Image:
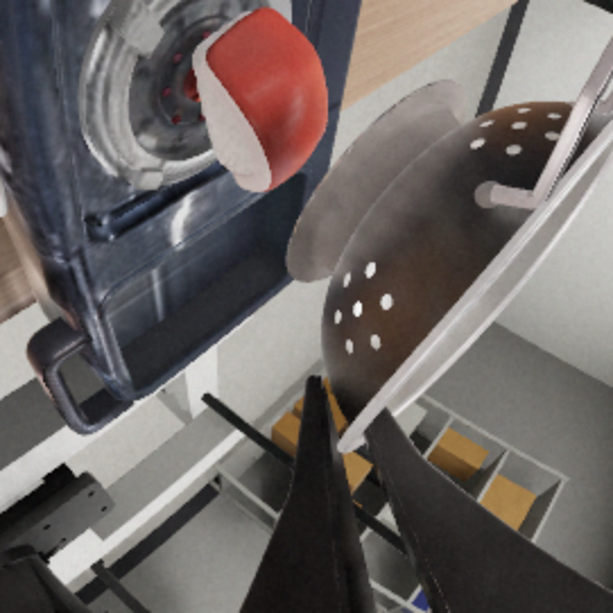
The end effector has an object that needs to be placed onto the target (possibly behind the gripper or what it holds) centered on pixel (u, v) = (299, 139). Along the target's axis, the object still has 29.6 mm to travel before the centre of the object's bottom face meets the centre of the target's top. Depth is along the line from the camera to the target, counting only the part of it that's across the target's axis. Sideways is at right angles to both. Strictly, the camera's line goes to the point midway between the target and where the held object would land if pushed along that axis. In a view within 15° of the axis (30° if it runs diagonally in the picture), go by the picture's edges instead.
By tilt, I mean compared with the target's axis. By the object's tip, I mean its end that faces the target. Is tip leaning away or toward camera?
away

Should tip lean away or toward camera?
toward

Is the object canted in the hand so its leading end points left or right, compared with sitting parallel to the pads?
Left

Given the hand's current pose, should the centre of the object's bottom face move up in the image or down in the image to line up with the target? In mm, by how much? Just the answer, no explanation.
0.8 mm down

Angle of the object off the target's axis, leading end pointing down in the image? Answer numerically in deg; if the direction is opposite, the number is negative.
-9.4

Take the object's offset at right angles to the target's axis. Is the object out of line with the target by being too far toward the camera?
Yes

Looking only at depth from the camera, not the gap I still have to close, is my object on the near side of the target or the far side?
It's on the near side.

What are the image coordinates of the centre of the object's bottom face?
(382, 185)

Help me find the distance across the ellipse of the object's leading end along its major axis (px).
255

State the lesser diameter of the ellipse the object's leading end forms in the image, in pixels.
89

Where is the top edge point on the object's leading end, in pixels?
(462, 88)

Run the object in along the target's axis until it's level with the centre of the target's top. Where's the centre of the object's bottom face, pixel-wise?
(288, 129)

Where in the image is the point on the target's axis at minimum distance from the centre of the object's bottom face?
(389, 193)

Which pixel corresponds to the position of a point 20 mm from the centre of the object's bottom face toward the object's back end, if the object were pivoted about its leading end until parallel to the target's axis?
(454, 227)

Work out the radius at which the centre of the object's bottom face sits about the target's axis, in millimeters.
8.1
